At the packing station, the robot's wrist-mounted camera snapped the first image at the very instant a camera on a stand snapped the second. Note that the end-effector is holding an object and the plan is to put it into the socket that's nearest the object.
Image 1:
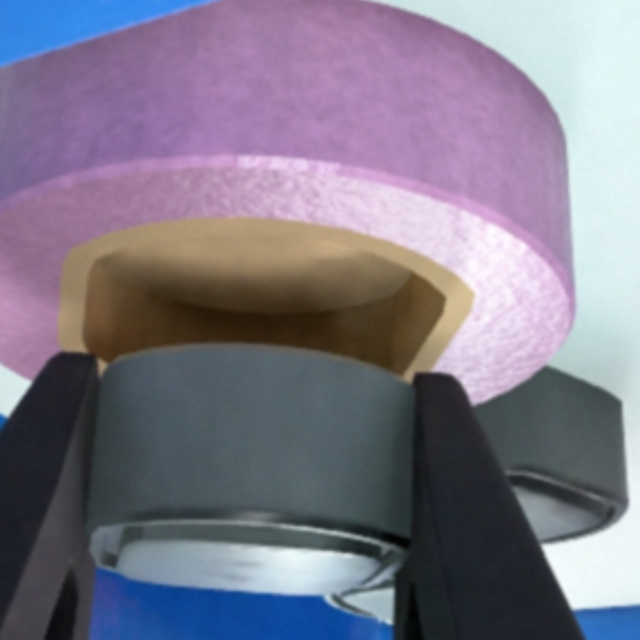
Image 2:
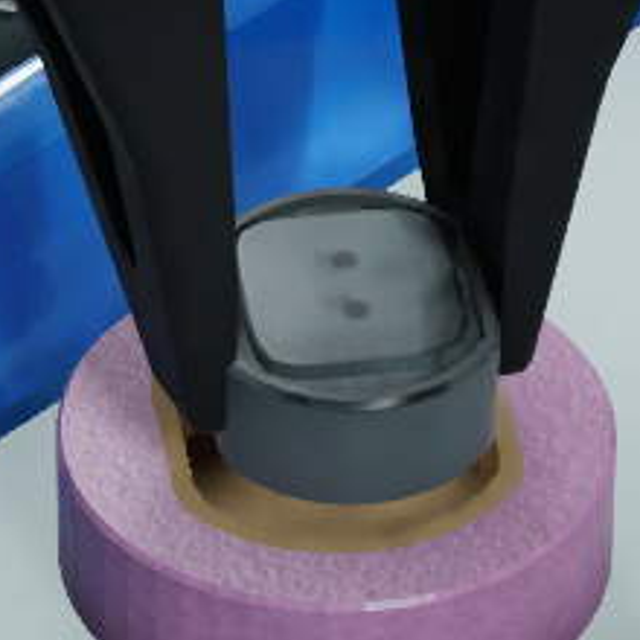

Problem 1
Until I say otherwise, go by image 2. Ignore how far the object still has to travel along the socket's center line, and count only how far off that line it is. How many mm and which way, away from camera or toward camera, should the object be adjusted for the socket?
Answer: 2.6 mm away from the camera.

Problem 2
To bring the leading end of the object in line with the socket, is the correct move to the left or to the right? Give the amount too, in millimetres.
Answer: 0.9 mm left

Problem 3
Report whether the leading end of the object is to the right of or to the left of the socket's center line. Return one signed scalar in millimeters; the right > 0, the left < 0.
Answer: 0.9

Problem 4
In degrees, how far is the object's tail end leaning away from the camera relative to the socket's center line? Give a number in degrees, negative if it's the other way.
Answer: -5

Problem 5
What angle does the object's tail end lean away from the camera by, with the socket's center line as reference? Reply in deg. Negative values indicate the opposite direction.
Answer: -5
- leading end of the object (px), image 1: (254, 395)
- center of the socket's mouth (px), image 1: (256, 325)
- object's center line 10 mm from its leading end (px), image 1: (246, 521)
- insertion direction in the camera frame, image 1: [0.04, -0.89, 0.45]
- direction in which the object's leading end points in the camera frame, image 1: [0.05, -0.93, 0.38]
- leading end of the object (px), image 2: (346, 401)
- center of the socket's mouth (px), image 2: (335, 424)
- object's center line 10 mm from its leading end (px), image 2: (349, 317)
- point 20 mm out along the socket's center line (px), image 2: (337, 244)
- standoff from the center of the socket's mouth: 4.7 mm
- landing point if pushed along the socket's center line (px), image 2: (345, 443)
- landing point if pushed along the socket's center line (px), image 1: (257, 340)

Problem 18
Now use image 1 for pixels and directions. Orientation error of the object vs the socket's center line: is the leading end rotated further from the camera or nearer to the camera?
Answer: nearer

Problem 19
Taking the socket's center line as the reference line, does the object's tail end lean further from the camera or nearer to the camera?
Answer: further
